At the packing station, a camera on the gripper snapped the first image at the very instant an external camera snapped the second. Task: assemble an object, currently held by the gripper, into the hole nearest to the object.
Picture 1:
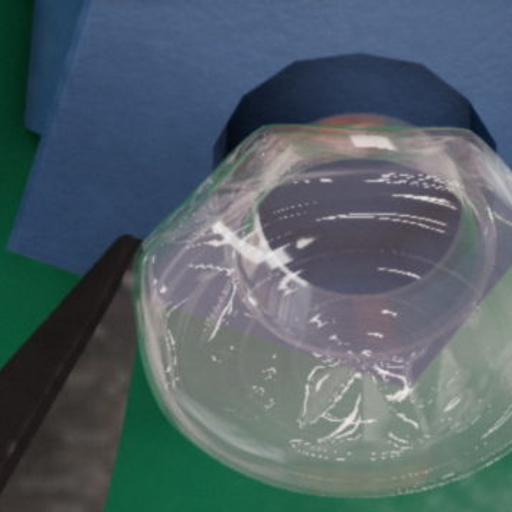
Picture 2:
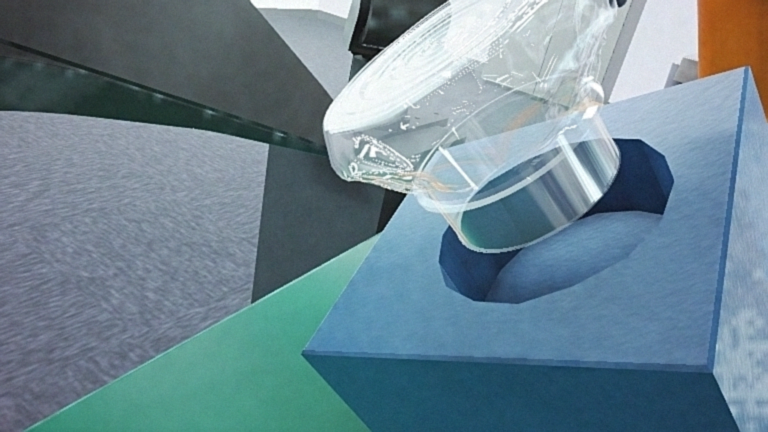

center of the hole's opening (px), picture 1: [357, 197]
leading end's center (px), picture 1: [360, 214]
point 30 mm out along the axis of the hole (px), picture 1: [368, 286]
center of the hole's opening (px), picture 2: [544, 212]
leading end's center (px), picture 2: [532, 189]
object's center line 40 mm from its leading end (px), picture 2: [441, 47]
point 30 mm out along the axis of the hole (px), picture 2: [487, 110]
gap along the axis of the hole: 7.1 mm
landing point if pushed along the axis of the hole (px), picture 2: [544, 211]
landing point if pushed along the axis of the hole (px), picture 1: [358, 197]
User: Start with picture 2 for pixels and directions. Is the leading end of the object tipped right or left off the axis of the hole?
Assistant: right
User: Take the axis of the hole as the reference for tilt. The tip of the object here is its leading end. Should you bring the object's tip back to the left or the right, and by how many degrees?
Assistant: The left, 3°
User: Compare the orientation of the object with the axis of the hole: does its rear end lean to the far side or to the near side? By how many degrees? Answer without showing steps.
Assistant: far side, 1 degree
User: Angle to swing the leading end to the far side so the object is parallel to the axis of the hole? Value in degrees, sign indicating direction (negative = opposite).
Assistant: 1
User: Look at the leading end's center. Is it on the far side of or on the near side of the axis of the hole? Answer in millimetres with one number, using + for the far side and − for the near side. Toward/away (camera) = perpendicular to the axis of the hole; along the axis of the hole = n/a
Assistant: 0.0
